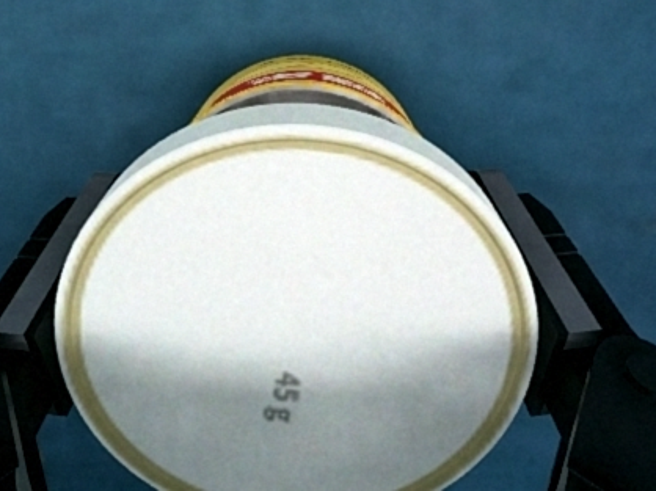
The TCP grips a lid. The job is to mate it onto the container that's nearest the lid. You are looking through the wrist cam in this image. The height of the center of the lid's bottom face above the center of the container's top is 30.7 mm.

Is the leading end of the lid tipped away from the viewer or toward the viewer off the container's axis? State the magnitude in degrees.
5.2 deg toward
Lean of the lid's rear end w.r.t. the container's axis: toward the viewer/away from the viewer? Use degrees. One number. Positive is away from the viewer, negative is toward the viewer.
5.2
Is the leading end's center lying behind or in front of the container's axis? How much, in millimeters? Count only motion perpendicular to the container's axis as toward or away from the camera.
3.4 mm in front
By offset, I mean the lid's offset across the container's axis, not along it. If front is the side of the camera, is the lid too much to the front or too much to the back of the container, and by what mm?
Too much to the front, 3.4 mm.
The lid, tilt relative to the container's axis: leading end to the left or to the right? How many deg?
0.0 deg
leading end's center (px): (295, 308)
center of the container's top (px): (299, 234)
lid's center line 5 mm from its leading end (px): (294, 330)
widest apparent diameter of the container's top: 314 px
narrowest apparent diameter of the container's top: 287 px
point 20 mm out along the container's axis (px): (298, 288)
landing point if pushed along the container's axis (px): (298, 220)
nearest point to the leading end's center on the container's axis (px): (297, 326)
